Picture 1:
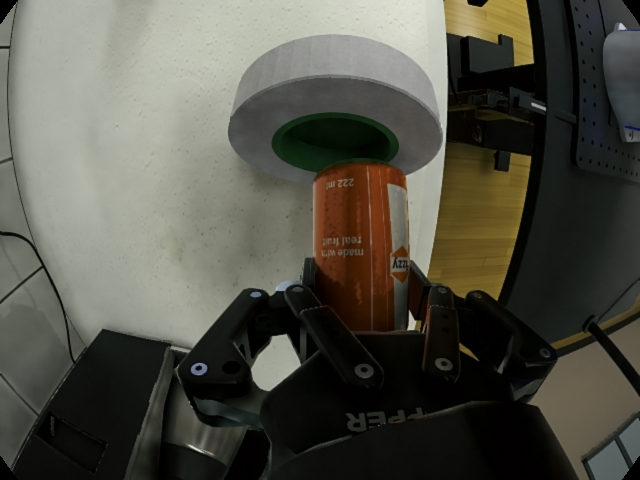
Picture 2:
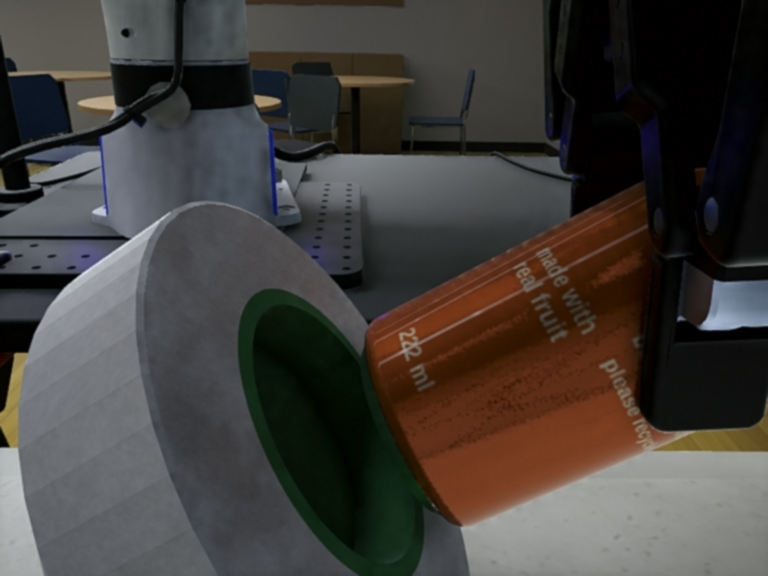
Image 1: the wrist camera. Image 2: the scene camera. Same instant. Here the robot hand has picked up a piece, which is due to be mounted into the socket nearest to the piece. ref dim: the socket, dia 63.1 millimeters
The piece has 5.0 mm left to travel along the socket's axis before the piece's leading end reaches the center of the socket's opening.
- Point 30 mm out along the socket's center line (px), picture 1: (333, 199)
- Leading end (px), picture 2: (403, 427)
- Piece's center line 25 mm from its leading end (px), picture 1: (360, 210)

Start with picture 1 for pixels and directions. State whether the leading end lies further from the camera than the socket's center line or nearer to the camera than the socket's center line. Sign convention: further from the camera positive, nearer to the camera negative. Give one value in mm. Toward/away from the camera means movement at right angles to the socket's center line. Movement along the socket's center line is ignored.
19.8
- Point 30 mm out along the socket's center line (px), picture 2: (453, 363)
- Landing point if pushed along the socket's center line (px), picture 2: (387, 435)

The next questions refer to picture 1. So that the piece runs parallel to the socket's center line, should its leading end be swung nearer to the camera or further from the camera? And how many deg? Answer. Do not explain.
4° further

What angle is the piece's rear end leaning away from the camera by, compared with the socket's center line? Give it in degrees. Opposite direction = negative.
4
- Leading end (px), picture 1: (359, 171)
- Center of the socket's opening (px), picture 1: (335, 149)
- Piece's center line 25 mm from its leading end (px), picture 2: (489, 386)

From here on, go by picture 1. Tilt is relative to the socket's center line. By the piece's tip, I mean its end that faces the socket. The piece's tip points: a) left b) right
a

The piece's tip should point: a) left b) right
b
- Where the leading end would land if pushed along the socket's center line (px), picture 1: (359, 164)
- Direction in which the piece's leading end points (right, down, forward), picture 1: [0.01, -1.00, 0.09]
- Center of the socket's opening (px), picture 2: (342, 423)

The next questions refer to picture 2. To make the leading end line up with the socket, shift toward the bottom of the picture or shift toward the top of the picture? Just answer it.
Up

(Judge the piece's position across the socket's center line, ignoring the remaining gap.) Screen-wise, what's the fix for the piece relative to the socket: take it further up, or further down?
Take it further up on the screen.

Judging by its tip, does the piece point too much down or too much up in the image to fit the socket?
up
